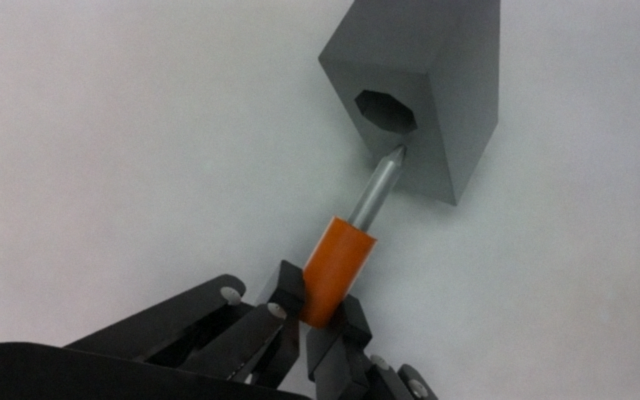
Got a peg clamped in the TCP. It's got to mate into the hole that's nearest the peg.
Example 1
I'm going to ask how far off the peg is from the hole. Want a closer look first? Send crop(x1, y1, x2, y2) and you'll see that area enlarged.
crop(270, 10, 560, 300)
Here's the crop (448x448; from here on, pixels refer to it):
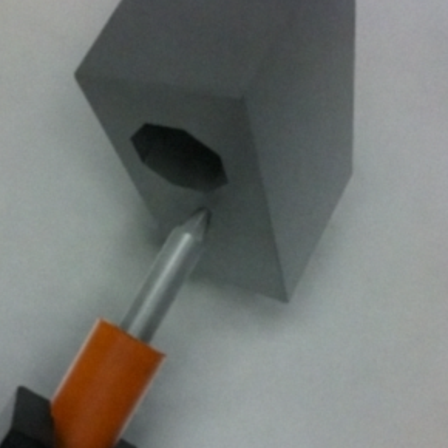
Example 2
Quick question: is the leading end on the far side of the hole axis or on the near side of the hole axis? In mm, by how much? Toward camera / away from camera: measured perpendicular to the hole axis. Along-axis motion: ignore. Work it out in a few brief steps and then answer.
Leading end at (206,208), hole at (178,159)
Gap along the axis ≈ 0.9 mm
Pushed straight in, it lands at (208,204)
Its miss has a component of 25.2 px to the far side
Scale that way ≈ 2.76 px/mm
Offset = 25.2 / 2.76 = 9.1 mm
=> far side, 9.1 mm
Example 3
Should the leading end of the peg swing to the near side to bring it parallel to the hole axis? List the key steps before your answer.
If it were straight, the peg would be seen about 65° from end-on
It's seen about 77° from end-on
Its rear end leans 77 - 65 = 12° to the far side, so its leading end points to the near side
=> no
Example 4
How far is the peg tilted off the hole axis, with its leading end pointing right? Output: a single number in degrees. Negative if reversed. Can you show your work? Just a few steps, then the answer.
Leading end at (206,208)
30 mm back along its center line: (121,354)
If it were straight, that would be at (125,356)
The difference has a component of 2.1 px left
At about 5.83 px/mm, that's 2.1 / 5.83 = 0.4 mm
Its rear end leans asin(0.4 / 30) = 1° that way, so its leading end points right
=> 1
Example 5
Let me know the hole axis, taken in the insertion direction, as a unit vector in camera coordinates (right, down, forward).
[0.49, -0.85, 0.18]
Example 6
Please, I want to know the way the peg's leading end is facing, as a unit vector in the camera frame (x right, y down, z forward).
[0.50, -0.87, -0.03]
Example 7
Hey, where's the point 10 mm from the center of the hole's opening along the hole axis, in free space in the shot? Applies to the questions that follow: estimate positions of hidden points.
(149,210)
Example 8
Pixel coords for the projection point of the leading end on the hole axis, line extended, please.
(175,164)
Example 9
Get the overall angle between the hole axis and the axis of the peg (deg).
12°
